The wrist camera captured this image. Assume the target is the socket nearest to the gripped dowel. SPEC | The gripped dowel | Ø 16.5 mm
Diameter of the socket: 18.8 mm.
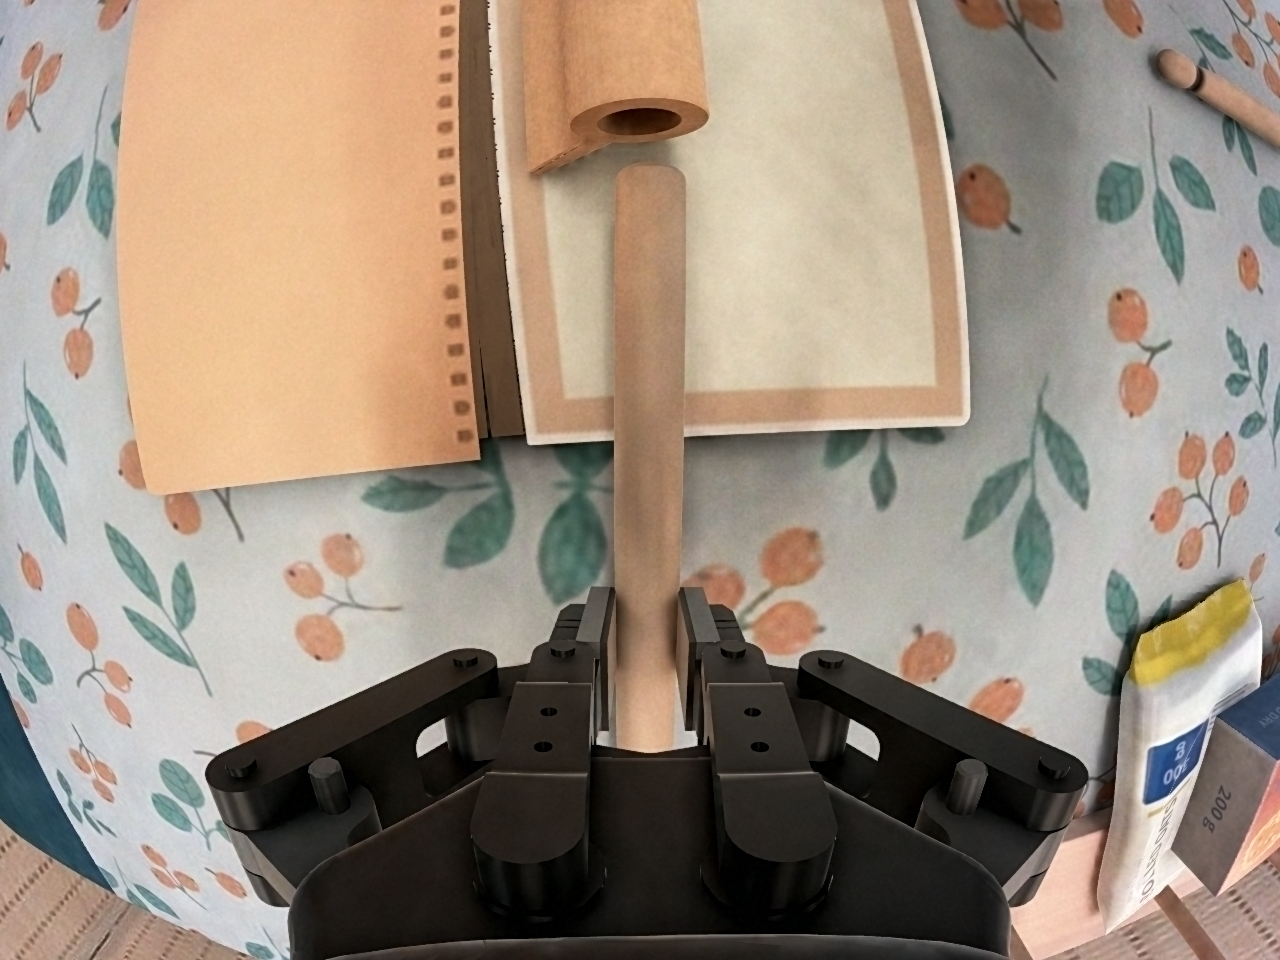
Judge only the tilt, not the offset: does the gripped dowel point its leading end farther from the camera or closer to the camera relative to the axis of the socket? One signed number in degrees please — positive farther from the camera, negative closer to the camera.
1
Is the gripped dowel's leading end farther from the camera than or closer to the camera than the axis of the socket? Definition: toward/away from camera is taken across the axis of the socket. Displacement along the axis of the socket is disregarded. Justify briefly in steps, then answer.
Leading end at [651, 164], socket at [639, 122]
Gap along the axis ≈ 8.0 mm
Pushed straight in, it lands at [648, 133]
Its miss has a component of 11.7 px farther from the camera
Scale that way ≈ 1.34 px/mm
Offset = 11.7 / 1.34 = 8.7 mm
So: farther
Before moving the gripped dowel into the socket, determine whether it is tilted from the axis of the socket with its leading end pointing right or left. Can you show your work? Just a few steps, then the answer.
Leading end at [651, 164]
50 mm back along its center line: [649, 372]
If it were straight, that would be at [665, 371]
The difference has a component of 16.3 px left
At about 4.26 px/mm, that's 16.3 / 4.26 = 3.8 mm
Its rear end leans asin(3.8 / 50) = 4° that way, so its leading end points right
So: right
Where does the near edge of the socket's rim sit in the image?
[637, 108]
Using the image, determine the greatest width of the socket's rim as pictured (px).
85
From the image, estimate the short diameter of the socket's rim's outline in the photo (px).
27
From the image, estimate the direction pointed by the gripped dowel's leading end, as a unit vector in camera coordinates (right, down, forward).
[0.01, -0.97, -0.23]
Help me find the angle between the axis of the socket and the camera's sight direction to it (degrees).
70
